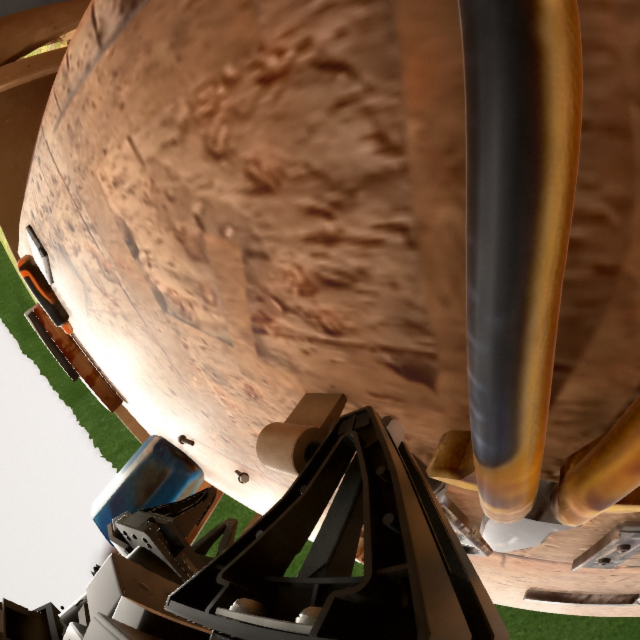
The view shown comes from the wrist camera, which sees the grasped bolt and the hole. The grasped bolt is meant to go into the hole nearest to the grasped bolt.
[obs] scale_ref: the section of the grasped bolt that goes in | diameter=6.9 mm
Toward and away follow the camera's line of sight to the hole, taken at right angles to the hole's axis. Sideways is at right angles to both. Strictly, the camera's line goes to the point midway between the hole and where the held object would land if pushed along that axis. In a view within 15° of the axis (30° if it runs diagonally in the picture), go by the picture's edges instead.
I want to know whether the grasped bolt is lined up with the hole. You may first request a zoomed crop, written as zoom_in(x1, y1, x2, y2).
zoom_in(290, 350, 420, 480)
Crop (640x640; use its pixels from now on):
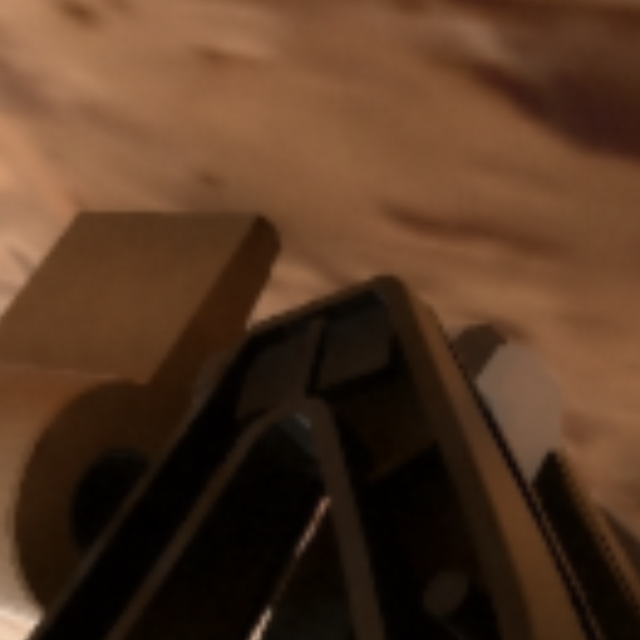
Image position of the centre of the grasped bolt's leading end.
(217, 393)
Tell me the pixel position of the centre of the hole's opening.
(117, 510)
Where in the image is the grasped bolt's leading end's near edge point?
(189, 387)
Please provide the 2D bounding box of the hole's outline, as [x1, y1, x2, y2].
[73, 452, 159, 567]
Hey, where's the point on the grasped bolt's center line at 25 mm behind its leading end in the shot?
(516, 424)
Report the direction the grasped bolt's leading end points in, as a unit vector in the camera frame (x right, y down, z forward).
[-0.76, 0.11, 0.64]
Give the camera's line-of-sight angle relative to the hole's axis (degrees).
44°
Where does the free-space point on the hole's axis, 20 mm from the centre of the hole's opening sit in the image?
(338, 549)
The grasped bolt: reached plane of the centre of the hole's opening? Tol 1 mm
yes
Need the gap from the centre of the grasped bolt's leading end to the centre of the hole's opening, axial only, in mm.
0.3 mm
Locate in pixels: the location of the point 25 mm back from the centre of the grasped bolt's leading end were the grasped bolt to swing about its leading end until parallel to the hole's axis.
(499, 417)
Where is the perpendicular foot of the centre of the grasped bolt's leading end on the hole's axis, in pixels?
(120, 510)
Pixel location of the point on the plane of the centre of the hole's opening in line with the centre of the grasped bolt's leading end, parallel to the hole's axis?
(214, 393)
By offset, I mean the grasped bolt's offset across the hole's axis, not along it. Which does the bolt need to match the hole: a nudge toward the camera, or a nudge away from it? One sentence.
It needs a nudge toward the camera.
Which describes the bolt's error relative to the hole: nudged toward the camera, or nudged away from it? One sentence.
It's nudged away from the camera.
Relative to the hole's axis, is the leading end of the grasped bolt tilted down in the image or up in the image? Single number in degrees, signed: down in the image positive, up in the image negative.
-1
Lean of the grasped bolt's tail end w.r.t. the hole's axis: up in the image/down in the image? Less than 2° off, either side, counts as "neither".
neither
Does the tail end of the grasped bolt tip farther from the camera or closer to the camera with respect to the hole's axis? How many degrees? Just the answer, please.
farther, 5°
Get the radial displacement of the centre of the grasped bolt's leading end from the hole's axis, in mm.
12.6 mm
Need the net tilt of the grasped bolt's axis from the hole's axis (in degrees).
5°
